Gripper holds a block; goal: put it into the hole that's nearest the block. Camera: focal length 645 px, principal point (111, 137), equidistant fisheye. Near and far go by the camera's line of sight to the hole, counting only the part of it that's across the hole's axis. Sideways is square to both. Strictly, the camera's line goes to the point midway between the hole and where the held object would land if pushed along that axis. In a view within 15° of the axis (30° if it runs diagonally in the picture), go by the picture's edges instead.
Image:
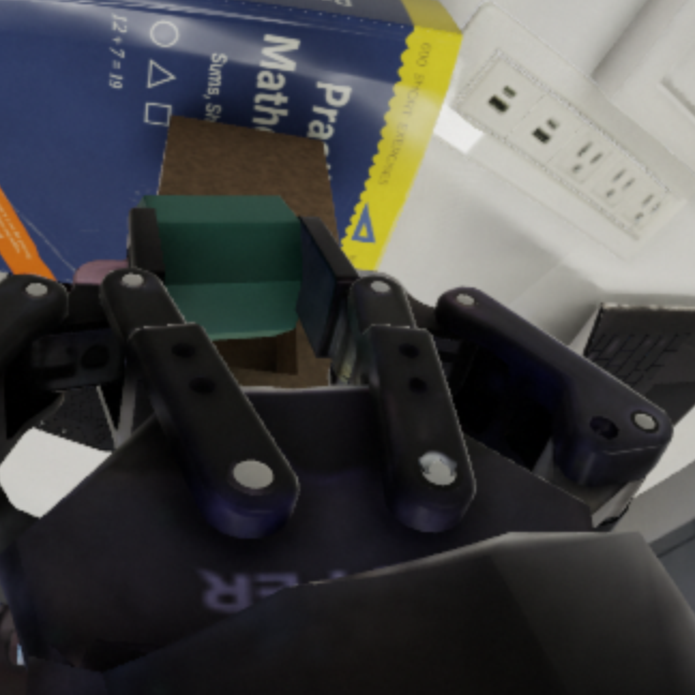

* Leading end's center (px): (201, 323)
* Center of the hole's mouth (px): (232, 315)
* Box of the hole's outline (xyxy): [161, 260, 297, 375]
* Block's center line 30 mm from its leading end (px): (217, 234)
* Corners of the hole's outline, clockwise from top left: (173, 260), (293, 279), (297, 375), (161, 356)
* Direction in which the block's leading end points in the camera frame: [-0.08, 0.93, 0.35]
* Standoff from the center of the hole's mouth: 12 mm
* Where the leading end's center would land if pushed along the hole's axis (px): (194, 346)
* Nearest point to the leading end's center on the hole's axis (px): (241, 292)

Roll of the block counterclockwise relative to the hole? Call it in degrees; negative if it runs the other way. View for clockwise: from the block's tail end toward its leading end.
+15

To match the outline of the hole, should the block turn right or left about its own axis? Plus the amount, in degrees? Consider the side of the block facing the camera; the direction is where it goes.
Left, 15 deg

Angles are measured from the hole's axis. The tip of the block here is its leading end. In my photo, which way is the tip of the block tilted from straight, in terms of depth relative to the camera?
Toward the camera

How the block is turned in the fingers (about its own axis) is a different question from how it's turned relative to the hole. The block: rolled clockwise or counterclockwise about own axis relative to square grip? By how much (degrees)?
Counterclockwise, 8 deg

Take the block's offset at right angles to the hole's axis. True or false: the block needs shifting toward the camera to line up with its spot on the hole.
False

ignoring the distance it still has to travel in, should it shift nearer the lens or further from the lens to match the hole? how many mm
further from the lens, 16 mm

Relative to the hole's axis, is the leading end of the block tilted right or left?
Right

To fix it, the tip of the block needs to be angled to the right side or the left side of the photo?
It needs to be angled to the left side.

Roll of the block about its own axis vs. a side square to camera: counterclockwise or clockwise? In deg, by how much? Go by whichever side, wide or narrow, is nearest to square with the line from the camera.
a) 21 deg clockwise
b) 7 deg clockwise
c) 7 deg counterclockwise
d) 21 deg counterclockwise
d
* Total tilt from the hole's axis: 16 deg
